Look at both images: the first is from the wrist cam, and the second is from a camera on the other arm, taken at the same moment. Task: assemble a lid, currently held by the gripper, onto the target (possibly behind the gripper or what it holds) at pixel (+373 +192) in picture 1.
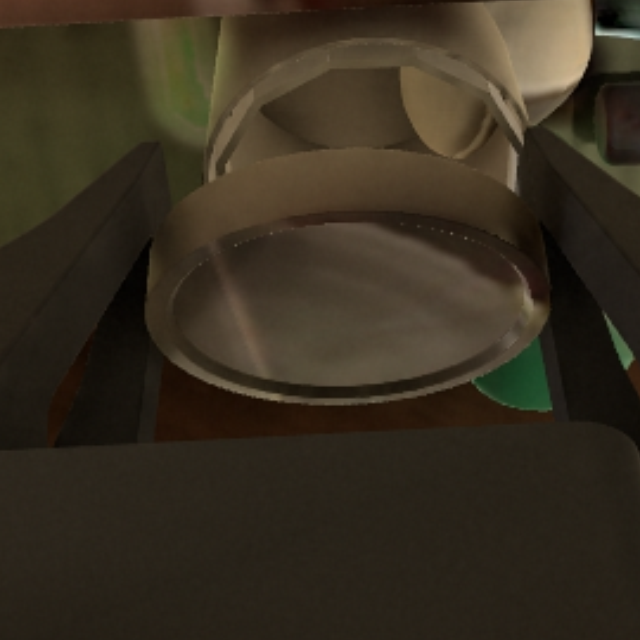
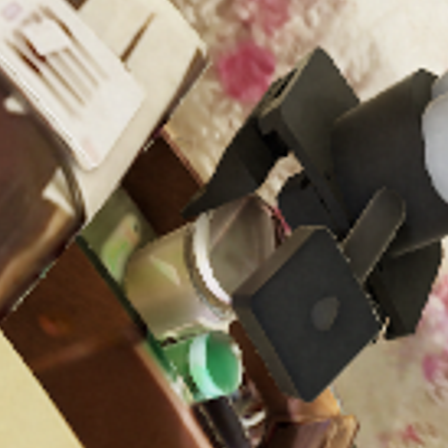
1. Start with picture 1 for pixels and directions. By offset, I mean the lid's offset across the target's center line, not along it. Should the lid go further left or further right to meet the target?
right
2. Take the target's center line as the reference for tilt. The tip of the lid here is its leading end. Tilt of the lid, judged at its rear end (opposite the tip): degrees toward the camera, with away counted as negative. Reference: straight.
-19.0°
